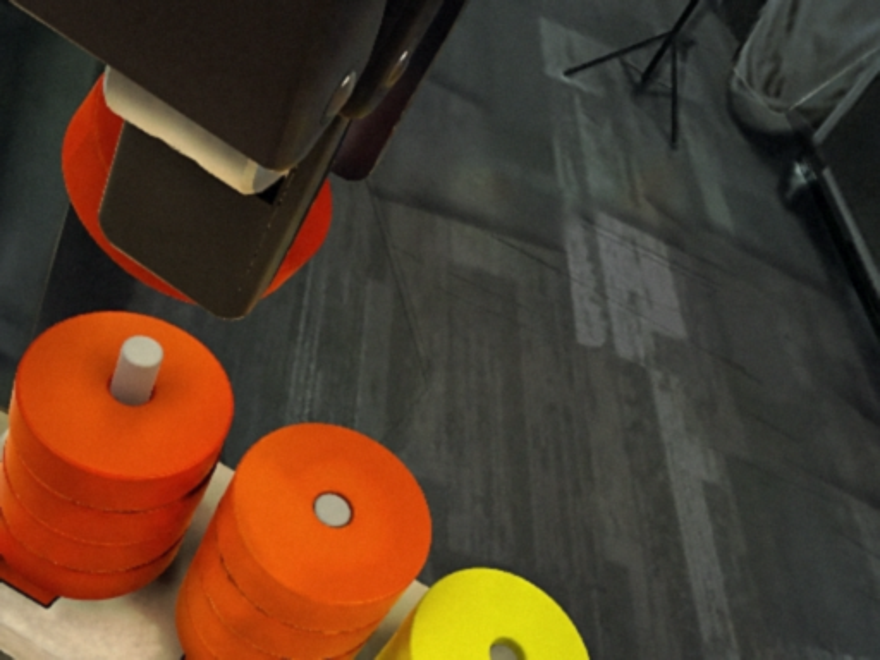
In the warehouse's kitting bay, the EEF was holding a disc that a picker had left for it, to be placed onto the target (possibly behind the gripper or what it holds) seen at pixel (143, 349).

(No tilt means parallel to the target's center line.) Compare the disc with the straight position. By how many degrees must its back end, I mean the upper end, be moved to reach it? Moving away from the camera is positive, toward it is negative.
+8°
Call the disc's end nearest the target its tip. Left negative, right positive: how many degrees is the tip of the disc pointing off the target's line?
-16°
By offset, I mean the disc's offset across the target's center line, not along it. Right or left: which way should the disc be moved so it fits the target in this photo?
right
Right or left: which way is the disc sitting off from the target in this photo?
left
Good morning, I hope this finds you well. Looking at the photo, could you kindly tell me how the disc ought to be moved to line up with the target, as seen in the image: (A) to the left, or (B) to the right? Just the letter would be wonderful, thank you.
B
